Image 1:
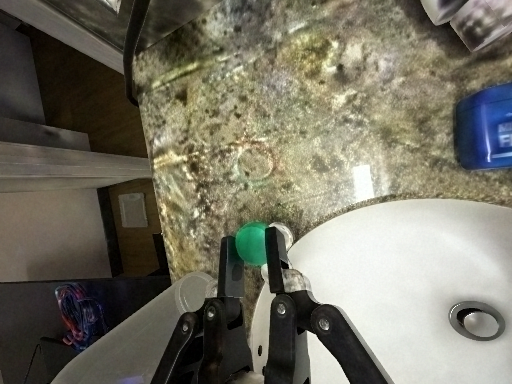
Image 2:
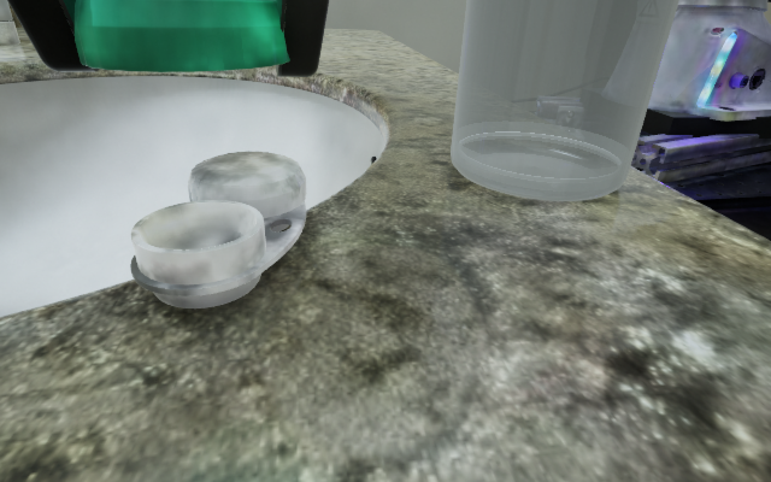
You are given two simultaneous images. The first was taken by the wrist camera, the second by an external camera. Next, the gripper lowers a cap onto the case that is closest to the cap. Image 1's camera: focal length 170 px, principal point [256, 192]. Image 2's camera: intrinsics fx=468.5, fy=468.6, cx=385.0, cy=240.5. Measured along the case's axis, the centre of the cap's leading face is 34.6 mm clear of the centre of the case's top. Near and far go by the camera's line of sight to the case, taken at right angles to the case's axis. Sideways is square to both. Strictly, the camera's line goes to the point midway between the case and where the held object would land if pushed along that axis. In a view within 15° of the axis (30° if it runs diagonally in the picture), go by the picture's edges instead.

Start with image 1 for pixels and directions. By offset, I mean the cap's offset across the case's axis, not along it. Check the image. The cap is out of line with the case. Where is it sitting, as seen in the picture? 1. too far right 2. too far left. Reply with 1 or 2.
2
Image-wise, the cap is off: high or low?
High
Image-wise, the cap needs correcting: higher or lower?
Lower
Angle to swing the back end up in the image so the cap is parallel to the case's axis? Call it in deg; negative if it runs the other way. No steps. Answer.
1
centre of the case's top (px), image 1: [277, 239]
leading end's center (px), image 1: [257, 241]
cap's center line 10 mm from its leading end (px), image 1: [253, 247]
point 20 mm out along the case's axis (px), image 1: [272, 248]
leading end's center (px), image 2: [193, 60]
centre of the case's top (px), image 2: [199, 223]
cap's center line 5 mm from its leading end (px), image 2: [188, 27]
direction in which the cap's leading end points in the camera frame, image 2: [-0.01, 0.90, 0.44]
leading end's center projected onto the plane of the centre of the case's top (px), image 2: [219, 246]
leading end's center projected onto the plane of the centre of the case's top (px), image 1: [269, 228]
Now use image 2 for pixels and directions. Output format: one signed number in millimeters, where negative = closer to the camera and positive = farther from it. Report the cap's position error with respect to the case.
-12
